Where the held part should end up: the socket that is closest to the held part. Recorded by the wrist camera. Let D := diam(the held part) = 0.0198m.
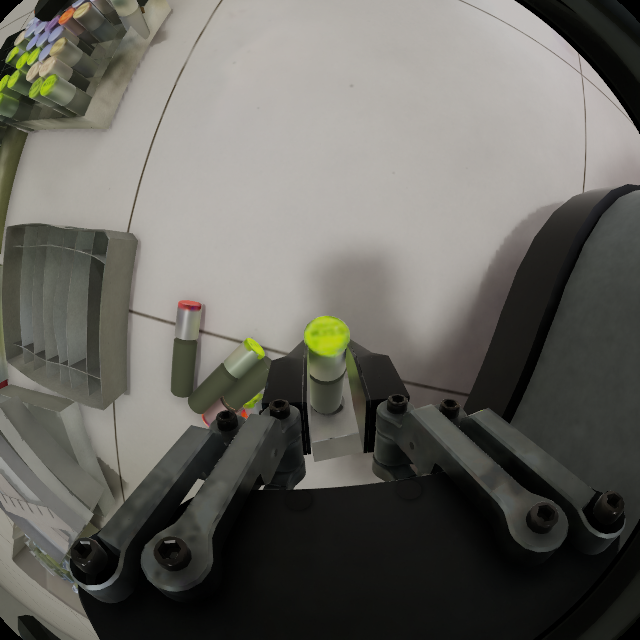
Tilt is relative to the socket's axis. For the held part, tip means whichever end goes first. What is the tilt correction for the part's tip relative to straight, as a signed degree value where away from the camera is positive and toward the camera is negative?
-17°
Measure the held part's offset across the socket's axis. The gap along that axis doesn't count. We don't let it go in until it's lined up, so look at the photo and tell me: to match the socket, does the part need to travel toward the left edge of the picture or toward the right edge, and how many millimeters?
Toward the right edge, 1.5 mm
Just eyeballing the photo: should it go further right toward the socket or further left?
It should go further right.
